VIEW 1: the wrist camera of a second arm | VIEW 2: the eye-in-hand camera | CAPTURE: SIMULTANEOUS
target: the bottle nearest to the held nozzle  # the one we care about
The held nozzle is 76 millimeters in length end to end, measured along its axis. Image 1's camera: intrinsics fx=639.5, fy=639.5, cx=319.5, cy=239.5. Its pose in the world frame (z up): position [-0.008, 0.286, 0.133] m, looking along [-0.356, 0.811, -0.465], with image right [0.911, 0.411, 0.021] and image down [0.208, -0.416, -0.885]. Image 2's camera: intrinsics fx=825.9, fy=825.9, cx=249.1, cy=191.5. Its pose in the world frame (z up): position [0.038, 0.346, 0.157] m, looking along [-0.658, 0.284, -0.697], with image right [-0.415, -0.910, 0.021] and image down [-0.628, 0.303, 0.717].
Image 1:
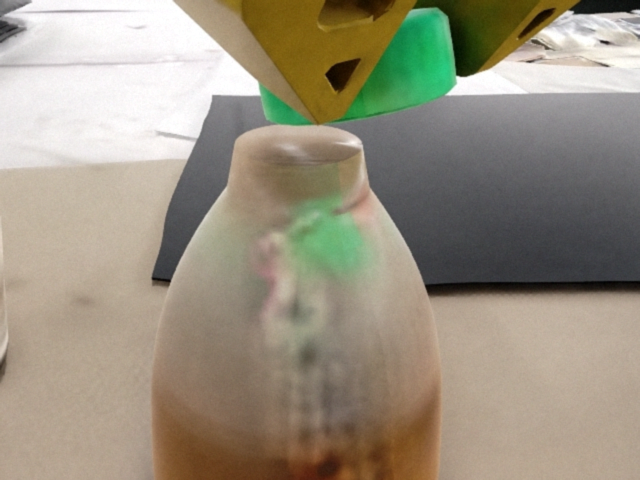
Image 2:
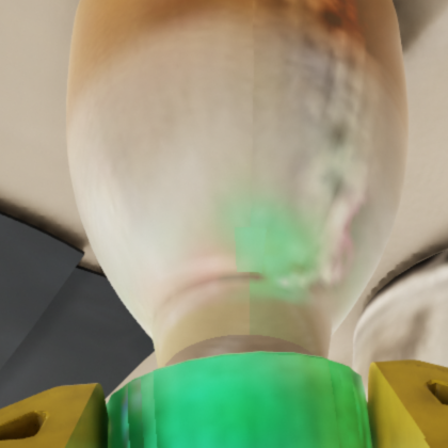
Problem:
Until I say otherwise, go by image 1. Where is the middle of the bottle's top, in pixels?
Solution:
(298, 142)

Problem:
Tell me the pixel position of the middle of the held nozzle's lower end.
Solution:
(359, 102)

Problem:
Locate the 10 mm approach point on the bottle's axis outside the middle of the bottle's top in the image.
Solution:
(299, 90)

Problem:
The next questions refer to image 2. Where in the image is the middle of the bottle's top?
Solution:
(242, 381)

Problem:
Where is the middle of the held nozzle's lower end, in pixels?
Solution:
(235, 396)

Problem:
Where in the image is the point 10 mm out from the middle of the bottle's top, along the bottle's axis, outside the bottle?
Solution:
(243, 445)

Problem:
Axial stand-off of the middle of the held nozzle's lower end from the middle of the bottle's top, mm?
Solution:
10.9 mm

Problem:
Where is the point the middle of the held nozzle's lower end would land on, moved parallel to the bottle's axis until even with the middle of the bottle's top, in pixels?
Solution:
(234, 323)

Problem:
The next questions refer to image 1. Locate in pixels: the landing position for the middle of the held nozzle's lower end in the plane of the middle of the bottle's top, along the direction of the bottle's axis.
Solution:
(356, 163)

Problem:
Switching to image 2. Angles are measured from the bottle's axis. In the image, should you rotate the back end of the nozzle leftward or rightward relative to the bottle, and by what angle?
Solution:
Leftward, 4°

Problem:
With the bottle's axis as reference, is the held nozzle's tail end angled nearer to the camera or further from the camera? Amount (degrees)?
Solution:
13 degrees further

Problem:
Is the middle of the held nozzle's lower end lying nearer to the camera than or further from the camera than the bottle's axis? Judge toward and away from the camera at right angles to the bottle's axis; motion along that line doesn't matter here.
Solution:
nearer

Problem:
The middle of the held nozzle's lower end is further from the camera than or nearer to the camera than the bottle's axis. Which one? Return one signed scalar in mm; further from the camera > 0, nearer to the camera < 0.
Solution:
-14.6

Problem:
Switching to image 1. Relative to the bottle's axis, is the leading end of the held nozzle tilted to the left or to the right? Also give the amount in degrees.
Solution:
12 degrees right

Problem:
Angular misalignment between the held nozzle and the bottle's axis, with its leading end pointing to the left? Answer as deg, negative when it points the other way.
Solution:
-12

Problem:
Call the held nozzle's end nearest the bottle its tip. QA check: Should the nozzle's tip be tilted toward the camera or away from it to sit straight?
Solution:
The tip should be tilted 6° away from the camera.

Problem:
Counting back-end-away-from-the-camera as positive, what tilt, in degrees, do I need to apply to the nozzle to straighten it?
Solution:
-6 degrees
